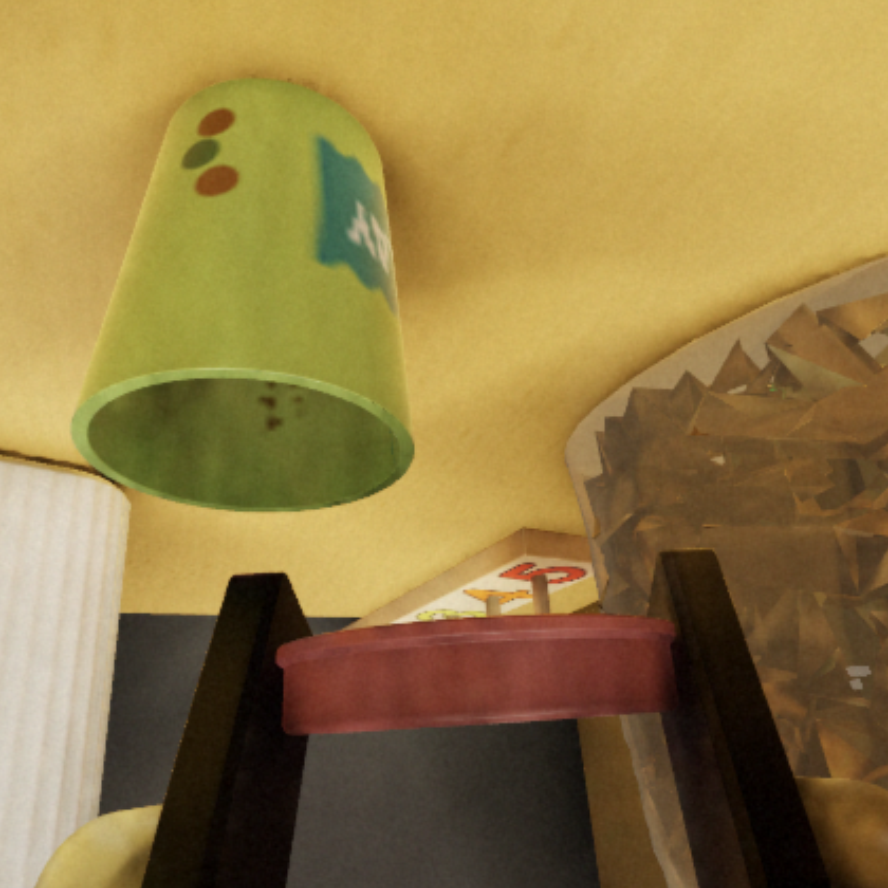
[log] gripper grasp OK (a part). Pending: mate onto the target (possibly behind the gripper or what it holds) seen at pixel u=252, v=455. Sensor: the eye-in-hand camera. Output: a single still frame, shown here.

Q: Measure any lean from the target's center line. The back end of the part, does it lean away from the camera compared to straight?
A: Yes
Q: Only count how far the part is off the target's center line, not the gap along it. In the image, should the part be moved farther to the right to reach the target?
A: No
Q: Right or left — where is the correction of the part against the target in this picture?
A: Left
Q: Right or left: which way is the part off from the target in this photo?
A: It's off to the right.
